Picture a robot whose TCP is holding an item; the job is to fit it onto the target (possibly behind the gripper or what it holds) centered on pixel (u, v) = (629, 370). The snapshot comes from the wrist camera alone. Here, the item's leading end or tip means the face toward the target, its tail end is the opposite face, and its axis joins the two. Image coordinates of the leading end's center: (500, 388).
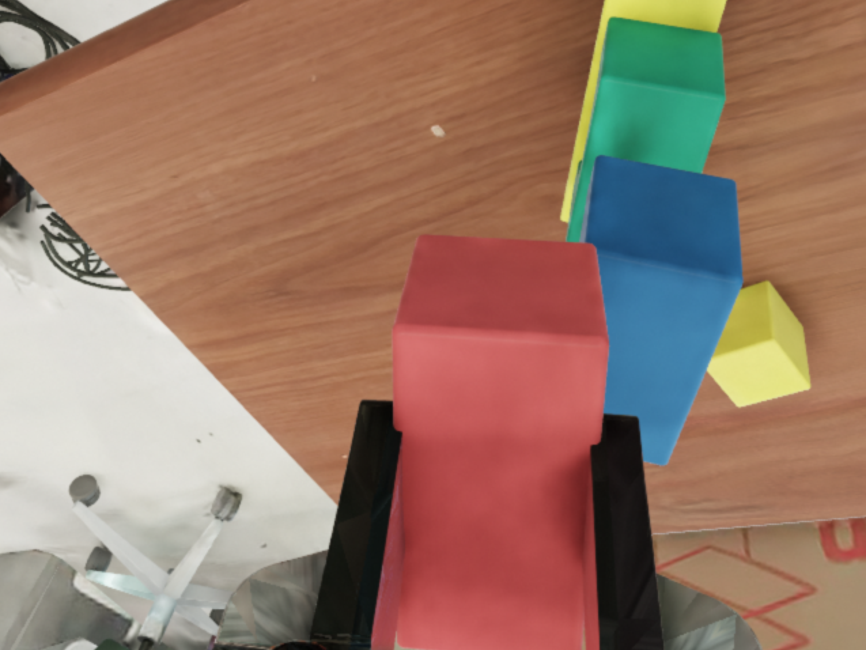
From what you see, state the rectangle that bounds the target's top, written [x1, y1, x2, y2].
[536, 250, 746, 470]

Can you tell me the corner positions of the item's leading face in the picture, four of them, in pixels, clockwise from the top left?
(416, 230), (596, 240), (573, 528), (417, 515)

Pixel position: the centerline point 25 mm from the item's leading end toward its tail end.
(493, 489)

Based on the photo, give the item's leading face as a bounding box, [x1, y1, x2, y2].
[416, 230, 596, 528]

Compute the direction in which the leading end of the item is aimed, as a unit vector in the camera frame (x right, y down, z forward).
[0.11, -0.37, 0.92]

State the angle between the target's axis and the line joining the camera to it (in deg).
51°

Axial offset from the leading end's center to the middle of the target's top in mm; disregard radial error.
20.9 mm

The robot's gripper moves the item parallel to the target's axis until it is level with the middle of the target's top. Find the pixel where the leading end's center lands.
(516, 301)

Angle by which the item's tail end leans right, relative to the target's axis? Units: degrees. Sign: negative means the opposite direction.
+6

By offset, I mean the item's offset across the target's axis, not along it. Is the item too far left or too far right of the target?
left

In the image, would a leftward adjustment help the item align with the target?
No

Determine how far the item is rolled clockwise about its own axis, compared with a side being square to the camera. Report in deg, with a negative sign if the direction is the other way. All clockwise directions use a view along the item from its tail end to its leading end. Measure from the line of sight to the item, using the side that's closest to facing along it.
-1

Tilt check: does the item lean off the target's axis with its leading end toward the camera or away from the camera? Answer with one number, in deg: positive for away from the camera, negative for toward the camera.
+17

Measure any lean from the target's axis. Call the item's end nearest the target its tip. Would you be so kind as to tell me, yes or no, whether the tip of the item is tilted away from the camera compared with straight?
Yes

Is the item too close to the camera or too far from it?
Too close

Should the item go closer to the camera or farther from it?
Farther

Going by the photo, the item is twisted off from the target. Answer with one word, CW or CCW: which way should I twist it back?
CW
